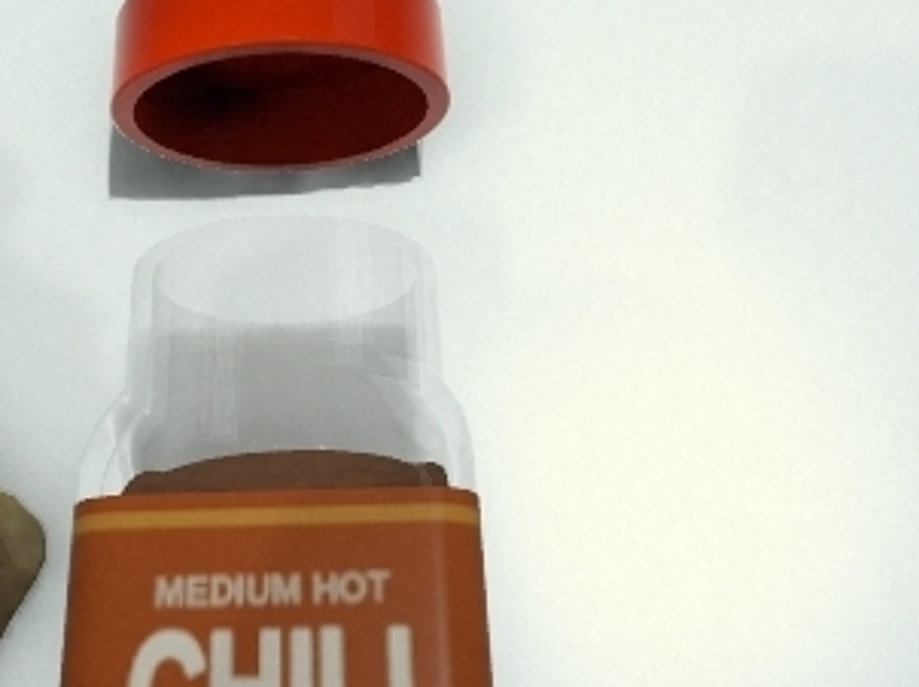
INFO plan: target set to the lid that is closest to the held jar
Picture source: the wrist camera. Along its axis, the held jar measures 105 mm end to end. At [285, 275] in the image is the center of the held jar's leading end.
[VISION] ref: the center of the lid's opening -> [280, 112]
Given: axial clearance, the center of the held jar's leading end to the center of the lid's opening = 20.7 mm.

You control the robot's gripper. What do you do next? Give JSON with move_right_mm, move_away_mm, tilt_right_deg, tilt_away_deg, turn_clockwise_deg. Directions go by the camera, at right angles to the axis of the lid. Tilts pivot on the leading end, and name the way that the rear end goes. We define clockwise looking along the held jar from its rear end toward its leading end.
{"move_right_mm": -0.1, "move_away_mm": -2.7, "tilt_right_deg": 1, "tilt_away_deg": 6, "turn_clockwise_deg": 0}
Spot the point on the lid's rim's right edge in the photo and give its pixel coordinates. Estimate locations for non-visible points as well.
[429, 109]
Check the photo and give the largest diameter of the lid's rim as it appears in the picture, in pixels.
297 px
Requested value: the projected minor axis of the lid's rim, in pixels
110 px
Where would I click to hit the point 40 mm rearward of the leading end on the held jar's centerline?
[285, 624]
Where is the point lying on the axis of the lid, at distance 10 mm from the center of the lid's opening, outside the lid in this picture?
[282, 186]
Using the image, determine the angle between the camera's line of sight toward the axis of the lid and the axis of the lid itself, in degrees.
68 degrees
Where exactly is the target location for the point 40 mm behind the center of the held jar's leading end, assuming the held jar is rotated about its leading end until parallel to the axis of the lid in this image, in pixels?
[293, 628]
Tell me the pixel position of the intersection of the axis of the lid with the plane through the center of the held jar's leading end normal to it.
[284, 269]
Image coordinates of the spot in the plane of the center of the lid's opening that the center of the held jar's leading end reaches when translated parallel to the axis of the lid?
[281, 120]
